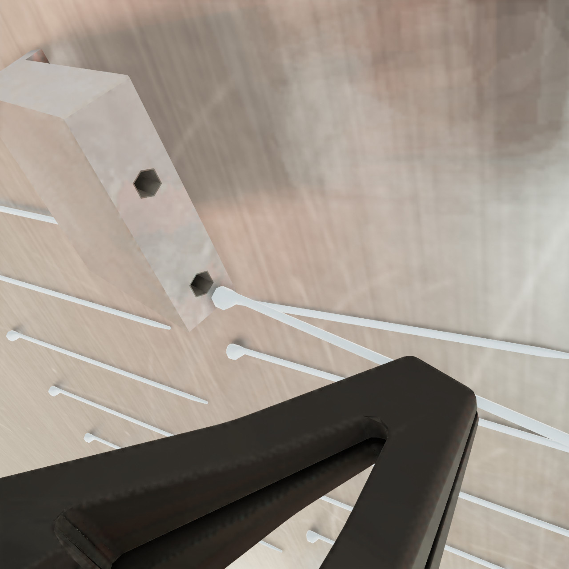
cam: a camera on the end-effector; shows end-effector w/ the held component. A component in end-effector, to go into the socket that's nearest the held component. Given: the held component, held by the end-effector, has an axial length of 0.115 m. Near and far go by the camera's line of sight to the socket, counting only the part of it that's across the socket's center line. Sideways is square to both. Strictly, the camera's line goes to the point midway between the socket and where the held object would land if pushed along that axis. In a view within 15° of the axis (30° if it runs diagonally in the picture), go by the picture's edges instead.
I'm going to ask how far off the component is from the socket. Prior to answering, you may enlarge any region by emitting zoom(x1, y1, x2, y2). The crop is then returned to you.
zoom(160, 200, 330, 370)
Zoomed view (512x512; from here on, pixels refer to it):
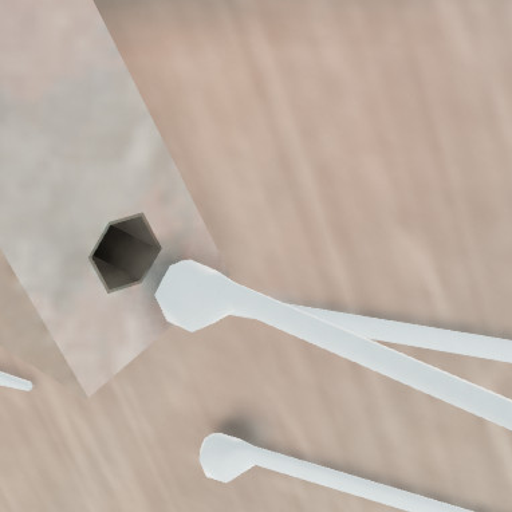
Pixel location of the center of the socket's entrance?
(125,252)
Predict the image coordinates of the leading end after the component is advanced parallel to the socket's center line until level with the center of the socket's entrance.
(163,282)
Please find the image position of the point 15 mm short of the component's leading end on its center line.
(318,351)
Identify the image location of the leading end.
(167,285)
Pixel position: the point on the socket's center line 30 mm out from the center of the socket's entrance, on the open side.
(405,398)
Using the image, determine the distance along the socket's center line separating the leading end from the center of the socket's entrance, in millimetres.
1
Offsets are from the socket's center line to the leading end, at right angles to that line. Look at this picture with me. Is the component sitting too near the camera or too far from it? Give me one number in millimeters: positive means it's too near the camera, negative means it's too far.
-4 mm
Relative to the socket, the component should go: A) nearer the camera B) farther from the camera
A
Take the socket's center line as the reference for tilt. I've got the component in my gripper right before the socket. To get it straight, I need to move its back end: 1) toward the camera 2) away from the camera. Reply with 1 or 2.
1
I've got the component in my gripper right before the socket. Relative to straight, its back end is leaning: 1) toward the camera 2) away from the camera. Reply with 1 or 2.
2
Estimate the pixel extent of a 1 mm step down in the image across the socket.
14.1
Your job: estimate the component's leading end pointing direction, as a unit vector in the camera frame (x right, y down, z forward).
[-0.74, -0.29, 0.60]
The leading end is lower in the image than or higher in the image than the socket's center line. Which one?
Lower
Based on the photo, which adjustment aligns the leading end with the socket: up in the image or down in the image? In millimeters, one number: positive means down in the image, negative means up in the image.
-1
